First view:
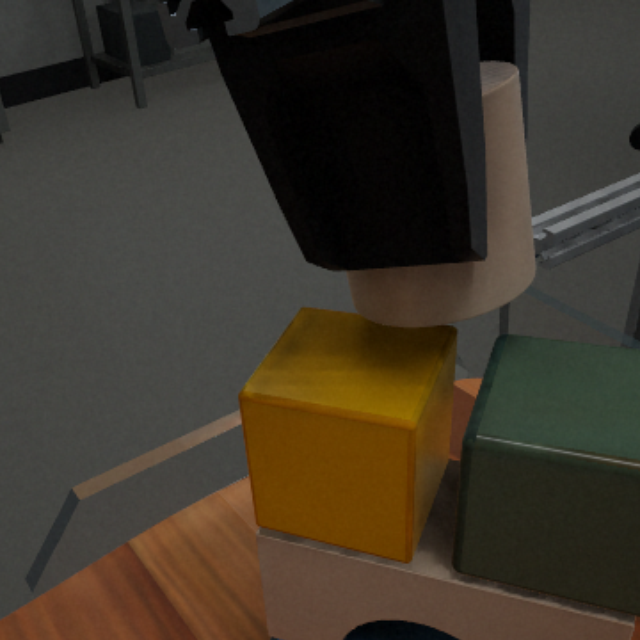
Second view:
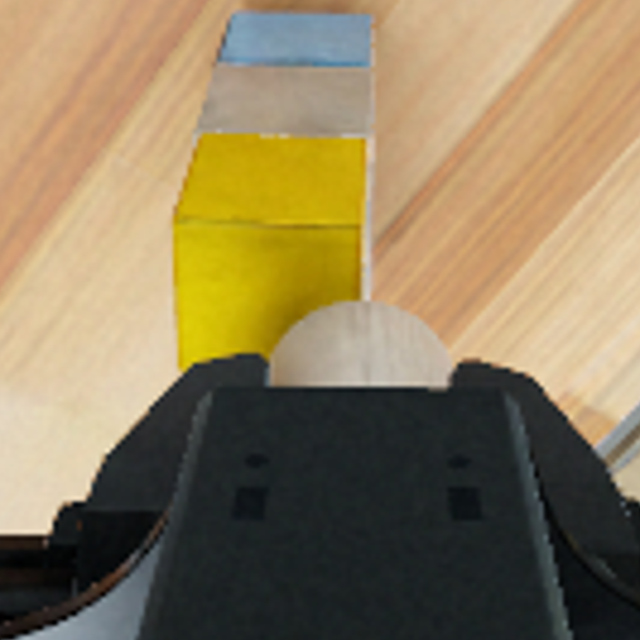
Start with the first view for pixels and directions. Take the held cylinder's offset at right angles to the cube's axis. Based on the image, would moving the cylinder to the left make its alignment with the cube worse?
No
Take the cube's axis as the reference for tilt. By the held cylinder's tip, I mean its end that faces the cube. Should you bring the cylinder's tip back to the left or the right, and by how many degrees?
The left, 10°
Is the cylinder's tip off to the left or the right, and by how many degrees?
The right, 10°
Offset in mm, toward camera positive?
-11 mm
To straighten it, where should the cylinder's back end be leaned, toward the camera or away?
It should be leaned toward the camera.
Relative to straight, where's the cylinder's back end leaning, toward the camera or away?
It's leaning away from the camera.
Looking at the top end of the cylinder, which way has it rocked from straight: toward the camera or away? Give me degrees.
Away from the camera, 4°
